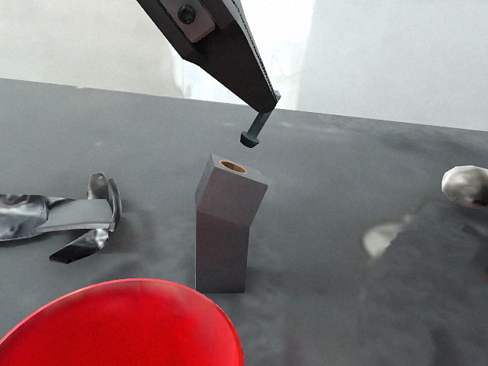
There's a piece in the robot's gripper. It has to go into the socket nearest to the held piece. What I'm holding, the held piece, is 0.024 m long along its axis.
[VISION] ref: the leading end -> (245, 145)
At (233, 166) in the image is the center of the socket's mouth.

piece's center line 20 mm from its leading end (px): (272, 99)
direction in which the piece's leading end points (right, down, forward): [-0.48, 0.78, 0.40]
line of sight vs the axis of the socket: 76 degrees
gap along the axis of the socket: 8.5 mm
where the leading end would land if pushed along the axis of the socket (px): (237, 165)
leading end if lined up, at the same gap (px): (242, 146)
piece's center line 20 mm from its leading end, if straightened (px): (266, 95)

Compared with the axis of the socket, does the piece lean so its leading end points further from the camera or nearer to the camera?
further

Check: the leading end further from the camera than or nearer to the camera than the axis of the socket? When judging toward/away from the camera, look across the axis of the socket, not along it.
further
